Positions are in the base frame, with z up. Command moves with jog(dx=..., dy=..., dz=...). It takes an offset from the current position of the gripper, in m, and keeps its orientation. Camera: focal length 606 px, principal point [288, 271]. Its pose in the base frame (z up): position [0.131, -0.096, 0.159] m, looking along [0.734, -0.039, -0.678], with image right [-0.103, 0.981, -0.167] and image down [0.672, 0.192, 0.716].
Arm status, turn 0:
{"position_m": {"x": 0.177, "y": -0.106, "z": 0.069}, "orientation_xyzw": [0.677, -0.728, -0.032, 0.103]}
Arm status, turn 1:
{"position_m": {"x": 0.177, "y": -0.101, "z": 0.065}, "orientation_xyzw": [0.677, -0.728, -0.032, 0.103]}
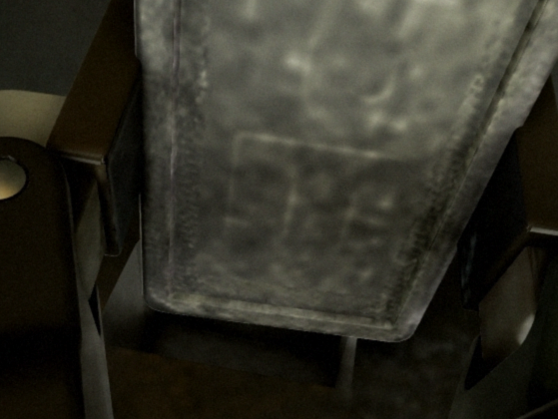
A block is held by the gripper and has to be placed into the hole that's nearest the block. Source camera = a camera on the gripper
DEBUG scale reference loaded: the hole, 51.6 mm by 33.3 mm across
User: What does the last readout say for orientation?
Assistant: [0.677, -0.728, -0.032, 0.103]

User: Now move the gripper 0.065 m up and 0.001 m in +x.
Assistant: jog(dx=0.001, dy=0.000, dz=0.065)
